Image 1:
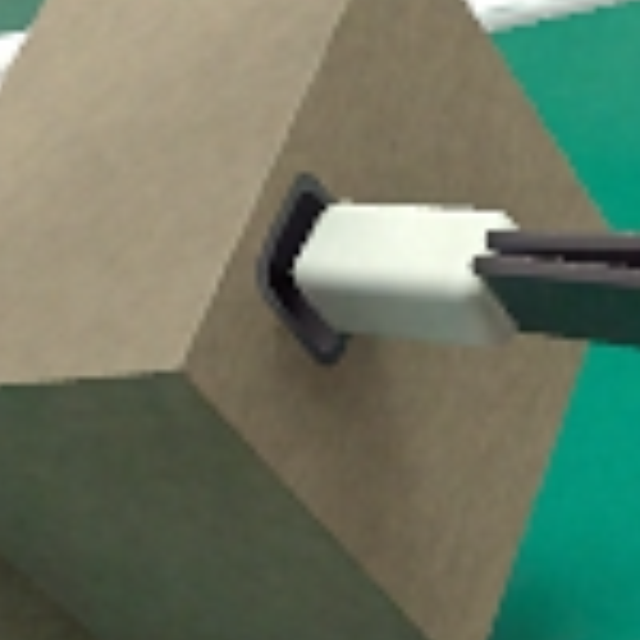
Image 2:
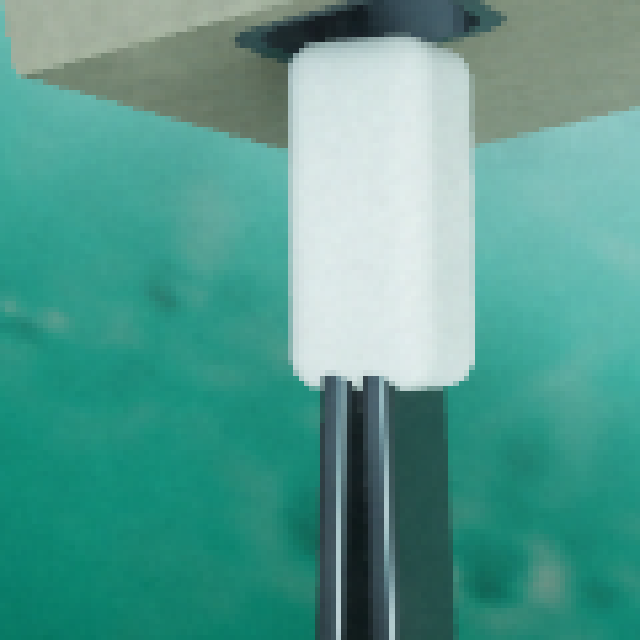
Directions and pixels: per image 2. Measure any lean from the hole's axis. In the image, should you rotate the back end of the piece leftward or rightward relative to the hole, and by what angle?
Rightward, 8°

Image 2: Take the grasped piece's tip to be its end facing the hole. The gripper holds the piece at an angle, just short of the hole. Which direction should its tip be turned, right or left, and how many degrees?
Left, 8 degrees

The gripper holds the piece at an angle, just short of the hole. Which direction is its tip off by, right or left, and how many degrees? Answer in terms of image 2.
Right, 8 degrees

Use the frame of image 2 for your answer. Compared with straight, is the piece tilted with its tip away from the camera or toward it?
It's tilted with its tip toward the camera.

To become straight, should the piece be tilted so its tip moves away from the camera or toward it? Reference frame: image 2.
It should be tilted so its tip moves away from the camera.
